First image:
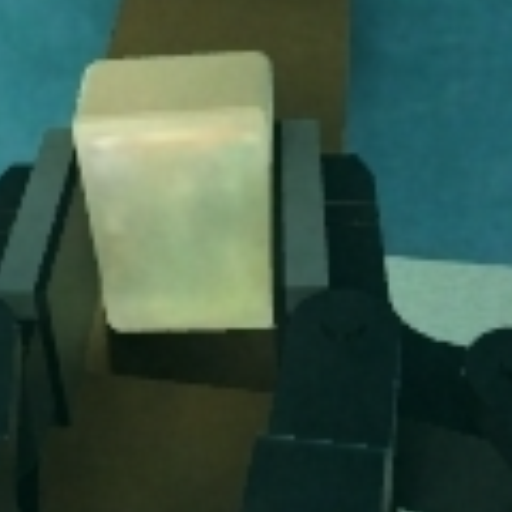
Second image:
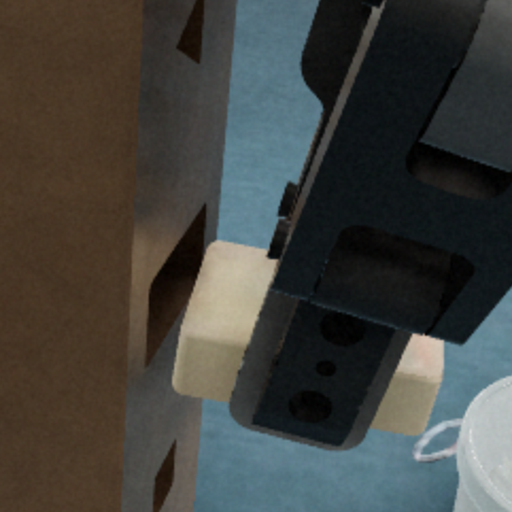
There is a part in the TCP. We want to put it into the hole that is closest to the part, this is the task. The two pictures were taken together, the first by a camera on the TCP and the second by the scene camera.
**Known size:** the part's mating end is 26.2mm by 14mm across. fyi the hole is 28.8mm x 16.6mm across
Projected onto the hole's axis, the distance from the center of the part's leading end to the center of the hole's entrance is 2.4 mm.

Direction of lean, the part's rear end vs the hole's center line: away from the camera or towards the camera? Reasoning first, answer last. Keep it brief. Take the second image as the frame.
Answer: If it were straight, the part would be seen about 77° from end-on
It's seen about 84° from end-on
Its rear end leans 84 - 77 = 7° away from the camera, so its leading end points towards the camera
Answer: away

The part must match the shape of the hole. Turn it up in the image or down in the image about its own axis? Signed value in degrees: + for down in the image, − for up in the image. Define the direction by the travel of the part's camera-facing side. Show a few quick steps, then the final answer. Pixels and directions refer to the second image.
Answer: Across its leading end, its midline runs from (183, 341) to (192, 278)
Matched to the hole, that would run from (183, 342) to (193, 276)
So it's rolled about 4° down in the image
Answer: -4

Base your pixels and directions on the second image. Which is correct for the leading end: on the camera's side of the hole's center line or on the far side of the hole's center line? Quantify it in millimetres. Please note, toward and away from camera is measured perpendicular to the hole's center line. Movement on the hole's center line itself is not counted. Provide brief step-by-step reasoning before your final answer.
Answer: The second image: leading end at (188, 310), hole at (177, 281)
The first image: leading end at (195, 299), hole at (185, 334)
Let g be the gap along the axis, d the offset away from the second image's camera, and s the offset downward in the second image
s ≈ 4.5 mm
In the second image it looks 2.8 mm out along the axis: 0.97 g + 0.24 d = 2.8
In the first image it looks 1.6 mm across the axis (right is positive): -0.73 d + 0.69 s = 1.6
Solving: g = 2.4 mm, d = 2.1 mm
Answer: far side, 2.1 mm
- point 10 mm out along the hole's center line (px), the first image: (185, 293)
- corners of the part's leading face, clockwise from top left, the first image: (119, 265), (278, 264), (278, 335), (109, 335)
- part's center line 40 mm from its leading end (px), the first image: (169, 99)
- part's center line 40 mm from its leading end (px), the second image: (419, 354)
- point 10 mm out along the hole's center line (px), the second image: (236, 292)
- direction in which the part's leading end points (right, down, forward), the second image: [-0.96, -0.21, -0.17]
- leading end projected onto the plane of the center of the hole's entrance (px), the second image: (174, 307)
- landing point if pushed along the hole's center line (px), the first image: (195, 309)
